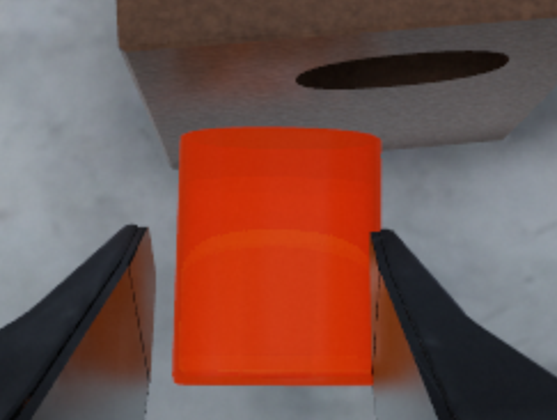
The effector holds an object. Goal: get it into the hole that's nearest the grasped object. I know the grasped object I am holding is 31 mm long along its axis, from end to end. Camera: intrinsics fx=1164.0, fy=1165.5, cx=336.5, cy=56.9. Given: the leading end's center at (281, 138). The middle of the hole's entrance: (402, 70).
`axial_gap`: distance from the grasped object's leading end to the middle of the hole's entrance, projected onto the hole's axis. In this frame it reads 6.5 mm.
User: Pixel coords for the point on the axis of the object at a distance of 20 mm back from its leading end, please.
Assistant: (278, 295)
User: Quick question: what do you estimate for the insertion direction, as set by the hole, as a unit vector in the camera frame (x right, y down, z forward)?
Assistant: [-0.10, -0.96, 0.26]
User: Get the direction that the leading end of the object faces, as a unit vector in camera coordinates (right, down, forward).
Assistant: [0.01, -0.96, 0.27]
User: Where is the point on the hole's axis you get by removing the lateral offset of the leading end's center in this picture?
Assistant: (408, 120)
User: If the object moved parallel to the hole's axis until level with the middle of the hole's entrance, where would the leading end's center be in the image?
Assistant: (276, 90)
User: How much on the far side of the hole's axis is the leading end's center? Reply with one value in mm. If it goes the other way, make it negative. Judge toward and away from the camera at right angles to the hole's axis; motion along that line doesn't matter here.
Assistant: 3.1
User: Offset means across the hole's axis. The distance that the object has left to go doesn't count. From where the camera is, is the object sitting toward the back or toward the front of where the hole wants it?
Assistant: back
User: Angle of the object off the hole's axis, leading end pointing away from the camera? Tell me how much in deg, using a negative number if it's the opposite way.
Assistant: 0.7
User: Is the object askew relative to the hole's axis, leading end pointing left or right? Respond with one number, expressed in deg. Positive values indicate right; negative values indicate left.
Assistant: 6.1
